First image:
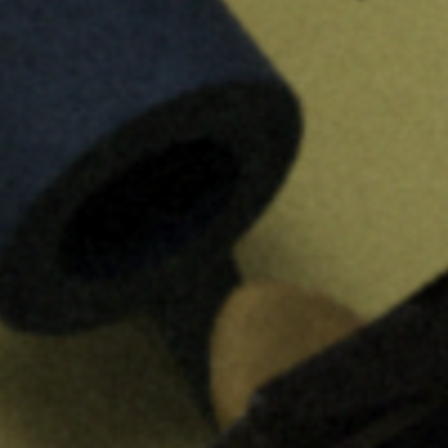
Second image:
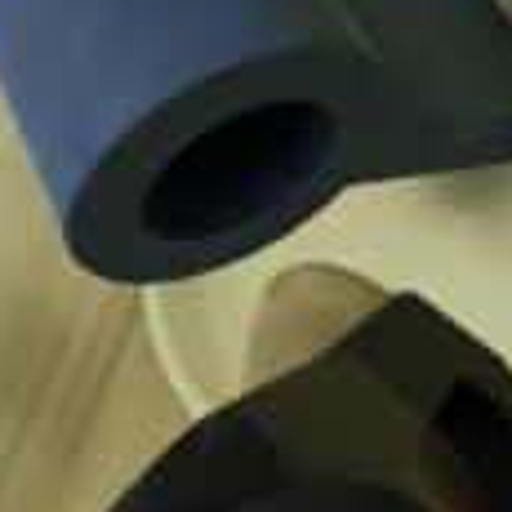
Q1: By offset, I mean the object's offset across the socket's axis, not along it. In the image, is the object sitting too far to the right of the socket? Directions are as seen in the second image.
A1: No
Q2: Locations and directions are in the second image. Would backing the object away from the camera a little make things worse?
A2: No
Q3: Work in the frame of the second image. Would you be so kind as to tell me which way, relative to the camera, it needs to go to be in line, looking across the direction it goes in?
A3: Away from the camera
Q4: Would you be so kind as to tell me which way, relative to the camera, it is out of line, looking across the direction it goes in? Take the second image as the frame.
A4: Toward the camera
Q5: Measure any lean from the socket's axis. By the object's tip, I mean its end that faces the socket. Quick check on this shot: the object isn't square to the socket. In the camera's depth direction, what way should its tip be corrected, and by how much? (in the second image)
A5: Away from the camera, 4°
